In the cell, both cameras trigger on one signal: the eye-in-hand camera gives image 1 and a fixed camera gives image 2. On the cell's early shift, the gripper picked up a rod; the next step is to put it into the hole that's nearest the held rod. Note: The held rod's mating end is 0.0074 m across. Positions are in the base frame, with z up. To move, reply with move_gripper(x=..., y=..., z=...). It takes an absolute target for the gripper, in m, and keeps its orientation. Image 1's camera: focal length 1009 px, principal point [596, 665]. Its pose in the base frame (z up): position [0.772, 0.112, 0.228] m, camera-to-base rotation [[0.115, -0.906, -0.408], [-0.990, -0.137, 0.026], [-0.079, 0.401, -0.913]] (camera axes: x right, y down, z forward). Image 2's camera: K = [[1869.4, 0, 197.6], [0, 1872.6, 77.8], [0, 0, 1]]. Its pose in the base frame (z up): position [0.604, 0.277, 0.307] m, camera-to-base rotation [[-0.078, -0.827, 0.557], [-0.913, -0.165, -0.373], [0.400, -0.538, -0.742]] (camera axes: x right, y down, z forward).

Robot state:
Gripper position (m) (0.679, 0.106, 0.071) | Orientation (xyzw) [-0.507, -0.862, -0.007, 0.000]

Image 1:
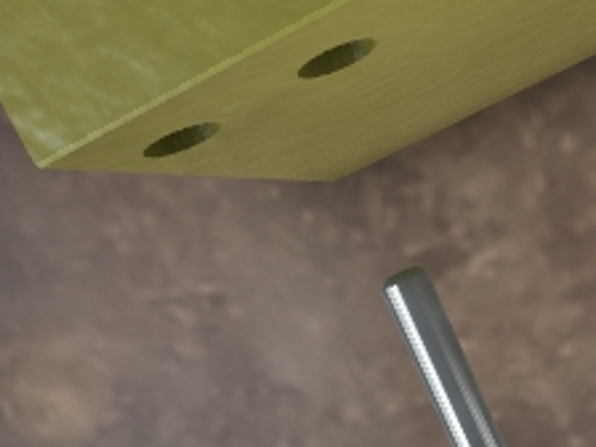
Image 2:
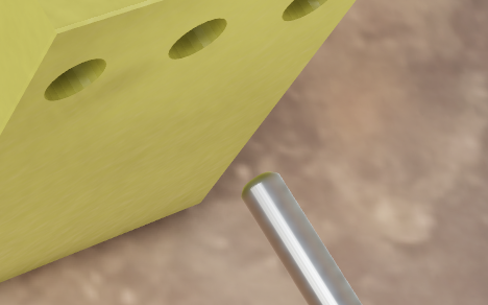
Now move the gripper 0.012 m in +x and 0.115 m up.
move_gripper(x=0.691, y=0.106, z=0.186)
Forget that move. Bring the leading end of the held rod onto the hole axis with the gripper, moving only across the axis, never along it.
move_gripper(x=0.681, y=0.102, z=0.072)
